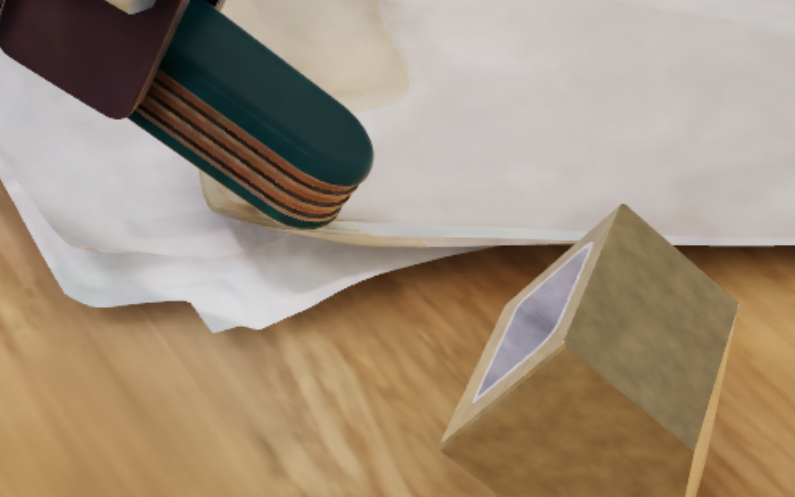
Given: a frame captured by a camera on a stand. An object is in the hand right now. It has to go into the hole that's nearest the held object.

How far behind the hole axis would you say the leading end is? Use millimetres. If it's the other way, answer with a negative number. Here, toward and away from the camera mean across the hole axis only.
21.3
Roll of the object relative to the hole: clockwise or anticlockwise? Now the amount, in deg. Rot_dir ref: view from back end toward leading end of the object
Anticlockwise, 5.3°
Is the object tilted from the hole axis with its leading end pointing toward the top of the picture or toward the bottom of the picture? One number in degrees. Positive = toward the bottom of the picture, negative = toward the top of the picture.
-3.3
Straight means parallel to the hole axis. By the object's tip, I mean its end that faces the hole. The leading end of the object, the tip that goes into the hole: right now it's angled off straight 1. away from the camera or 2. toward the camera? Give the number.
2
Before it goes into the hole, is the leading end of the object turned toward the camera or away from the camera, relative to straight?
toward
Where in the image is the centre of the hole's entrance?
[534, 318]
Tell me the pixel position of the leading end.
[354, 194]
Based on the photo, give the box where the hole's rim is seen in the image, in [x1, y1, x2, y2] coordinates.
[475, 240, 592, 399]
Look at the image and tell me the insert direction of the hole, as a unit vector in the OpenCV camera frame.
[0.72, 0.59, 0.36]
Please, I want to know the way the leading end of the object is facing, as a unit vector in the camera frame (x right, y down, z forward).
[0.77, 0.56, 0.32]
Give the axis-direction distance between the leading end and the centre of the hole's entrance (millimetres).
31.9 mm
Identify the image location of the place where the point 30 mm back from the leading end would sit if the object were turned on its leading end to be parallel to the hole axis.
[202, 71]
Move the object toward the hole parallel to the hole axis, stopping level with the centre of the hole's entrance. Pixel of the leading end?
[502, 314]
